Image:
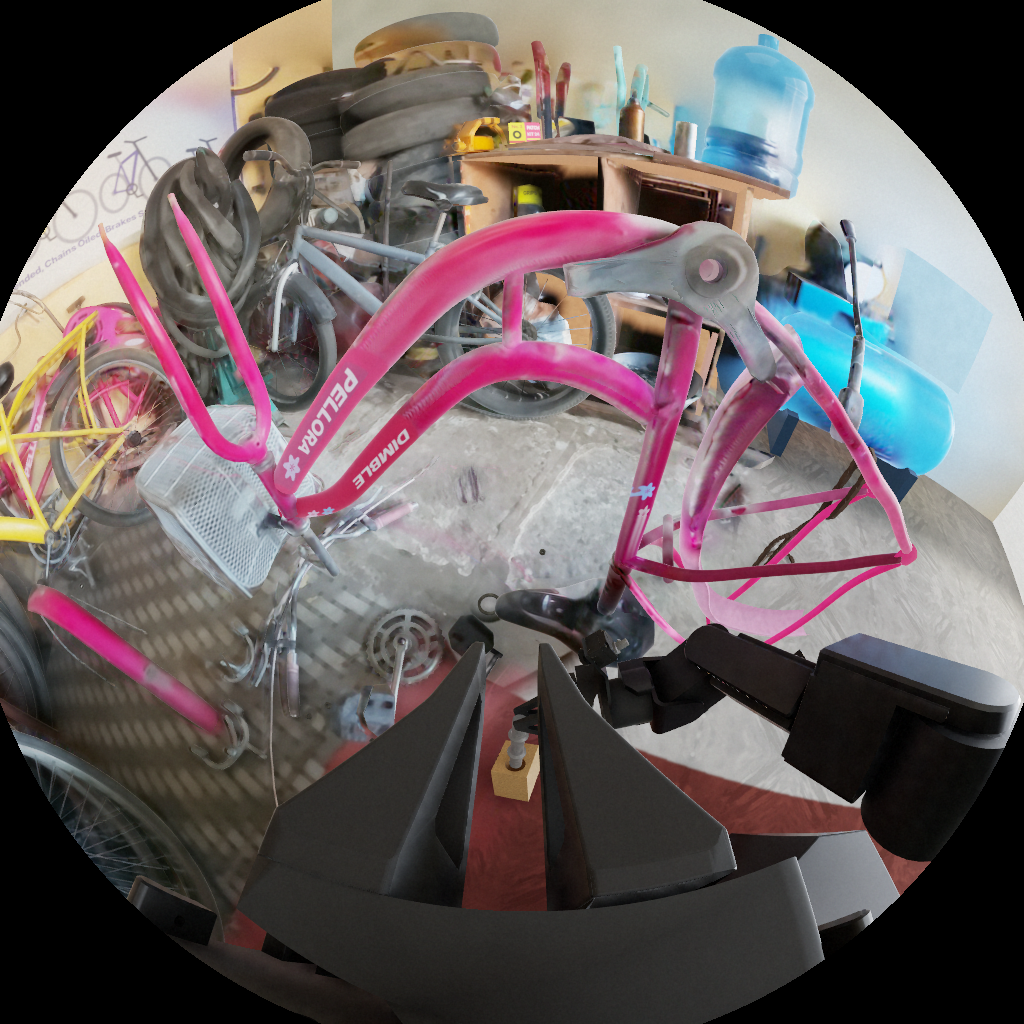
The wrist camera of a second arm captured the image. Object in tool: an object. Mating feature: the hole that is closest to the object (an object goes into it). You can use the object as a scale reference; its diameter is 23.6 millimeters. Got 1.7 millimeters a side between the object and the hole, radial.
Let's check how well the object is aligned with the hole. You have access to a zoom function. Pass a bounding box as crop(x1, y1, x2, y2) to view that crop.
crop(460, 710, 560, 810)
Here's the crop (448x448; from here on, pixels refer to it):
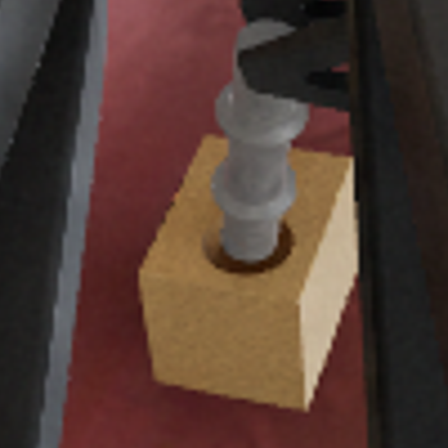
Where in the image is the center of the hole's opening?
(247, 242)
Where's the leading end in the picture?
(248, 239)
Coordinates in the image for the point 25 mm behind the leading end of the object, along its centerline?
(252, 199)
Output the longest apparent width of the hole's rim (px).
93
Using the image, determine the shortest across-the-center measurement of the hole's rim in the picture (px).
64
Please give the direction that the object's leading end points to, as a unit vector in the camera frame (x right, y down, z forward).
[-0.04, 0.92, 0.39]
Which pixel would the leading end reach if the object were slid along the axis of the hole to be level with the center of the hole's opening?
(249, 252)
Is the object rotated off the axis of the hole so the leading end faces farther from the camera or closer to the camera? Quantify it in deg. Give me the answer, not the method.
13° farther
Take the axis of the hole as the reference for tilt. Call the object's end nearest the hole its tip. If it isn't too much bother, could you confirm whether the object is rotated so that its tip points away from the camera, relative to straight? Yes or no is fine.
Yes
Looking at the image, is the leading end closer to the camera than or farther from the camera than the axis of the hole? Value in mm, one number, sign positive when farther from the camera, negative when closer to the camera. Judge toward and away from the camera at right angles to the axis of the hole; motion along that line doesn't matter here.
-4
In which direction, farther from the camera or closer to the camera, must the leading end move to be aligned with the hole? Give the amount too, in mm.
4 mm farther
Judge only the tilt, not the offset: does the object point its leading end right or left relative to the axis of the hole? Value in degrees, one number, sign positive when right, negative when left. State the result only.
-5
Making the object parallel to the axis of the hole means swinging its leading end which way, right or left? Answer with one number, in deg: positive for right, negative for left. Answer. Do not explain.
5
